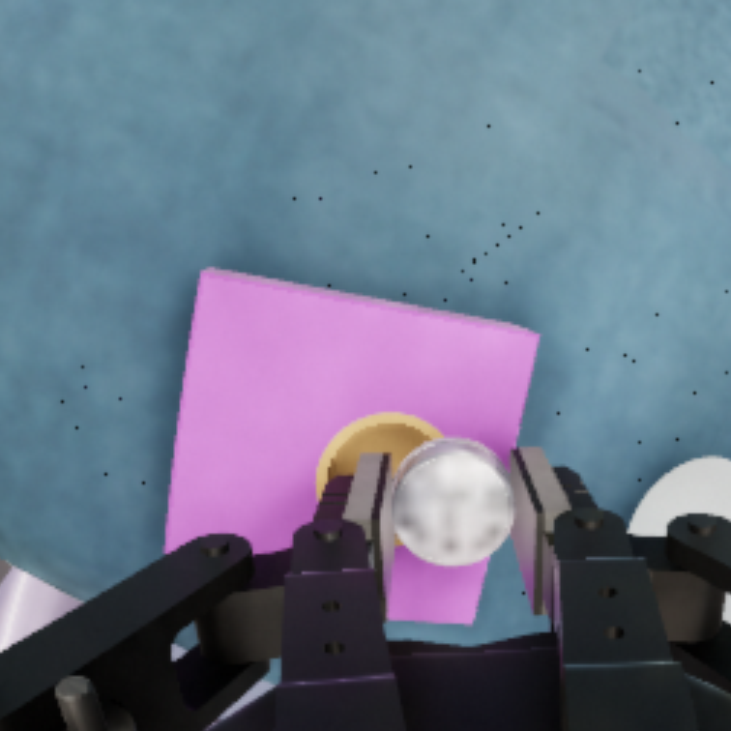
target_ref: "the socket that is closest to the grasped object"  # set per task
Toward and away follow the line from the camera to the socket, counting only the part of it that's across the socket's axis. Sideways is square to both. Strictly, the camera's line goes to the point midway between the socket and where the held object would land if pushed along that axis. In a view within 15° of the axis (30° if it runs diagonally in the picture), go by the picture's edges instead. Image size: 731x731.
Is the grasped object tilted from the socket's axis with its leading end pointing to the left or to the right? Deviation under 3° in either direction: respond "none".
Right
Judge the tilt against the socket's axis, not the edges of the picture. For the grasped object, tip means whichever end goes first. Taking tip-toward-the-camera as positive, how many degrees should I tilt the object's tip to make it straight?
8 degrees
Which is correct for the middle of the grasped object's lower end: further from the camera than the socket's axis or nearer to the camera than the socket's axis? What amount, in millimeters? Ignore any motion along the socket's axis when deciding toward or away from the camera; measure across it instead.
Further, 7.4 mm
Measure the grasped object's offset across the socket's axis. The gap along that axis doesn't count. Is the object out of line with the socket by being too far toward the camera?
No
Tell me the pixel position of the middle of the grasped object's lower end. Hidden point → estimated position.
(451, 494)
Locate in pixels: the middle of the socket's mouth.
(388, 482)
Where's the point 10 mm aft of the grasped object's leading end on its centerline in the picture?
(453, 509)
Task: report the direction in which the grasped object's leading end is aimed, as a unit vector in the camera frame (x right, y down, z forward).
[-0.02, -0.07, 1.00]
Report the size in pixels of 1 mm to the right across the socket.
4.2
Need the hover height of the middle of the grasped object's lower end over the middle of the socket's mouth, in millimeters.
7.7 mm
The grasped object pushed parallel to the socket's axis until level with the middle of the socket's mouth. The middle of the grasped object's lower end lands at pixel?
(443, 483)
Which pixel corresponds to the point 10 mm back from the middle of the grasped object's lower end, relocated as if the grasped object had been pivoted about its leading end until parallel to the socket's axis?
(462, 510)
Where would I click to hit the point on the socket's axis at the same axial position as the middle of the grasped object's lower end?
(393, 493)
